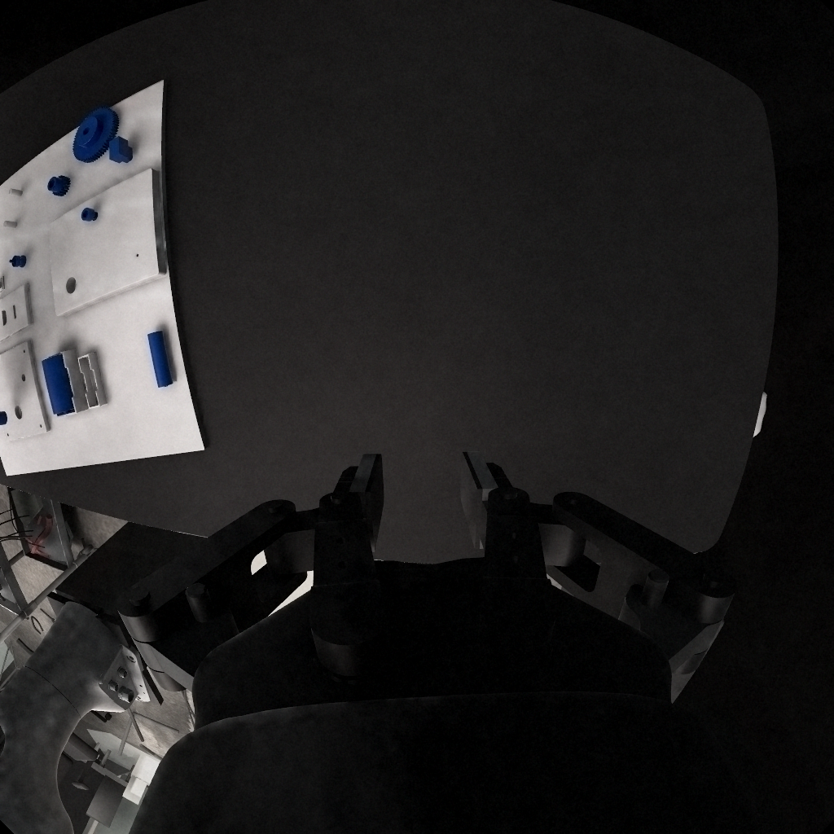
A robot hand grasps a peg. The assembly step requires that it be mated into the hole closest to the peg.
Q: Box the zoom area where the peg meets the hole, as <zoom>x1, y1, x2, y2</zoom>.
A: <zoom>0, 360, 100, 460</zoom>
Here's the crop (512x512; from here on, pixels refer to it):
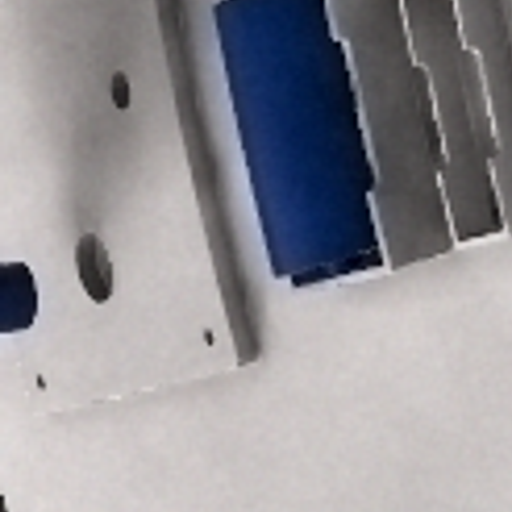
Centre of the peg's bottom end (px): (23, 295)
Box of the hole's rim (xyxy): [75, 232, 111, 302]
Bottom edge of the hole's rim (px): (102, 302)
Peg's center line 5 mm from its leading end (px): (8, 297)
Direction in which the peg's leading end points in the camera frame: [-0.01, -0.11, 0.99]
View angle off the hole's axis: 57°
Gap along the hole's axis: 0.0177 m
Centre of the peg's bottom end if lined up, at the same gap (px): (42, 287)
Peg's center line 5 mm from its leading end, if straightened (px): (8, 301)
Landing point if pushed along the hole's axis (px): (73, 276)
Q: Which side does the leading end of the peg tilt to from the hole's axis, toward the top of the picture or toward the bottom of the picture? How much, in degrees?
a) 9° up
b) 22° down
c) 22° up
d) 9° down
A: d
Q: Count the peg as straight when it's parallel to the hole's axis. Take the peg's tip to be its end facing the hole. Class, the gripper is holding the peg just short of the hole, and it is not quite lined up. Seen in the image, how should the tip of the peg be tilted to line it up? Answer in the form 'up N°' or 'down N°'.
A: up 9°
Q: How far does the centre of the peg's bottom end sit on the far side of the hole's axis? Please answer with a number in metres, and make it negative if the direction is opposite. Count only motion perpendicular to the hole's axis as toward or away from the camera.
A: 0.0114
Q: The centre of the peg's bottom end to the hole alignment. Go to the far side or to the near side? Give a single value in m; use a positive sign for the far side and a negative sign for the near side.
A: -0.0114
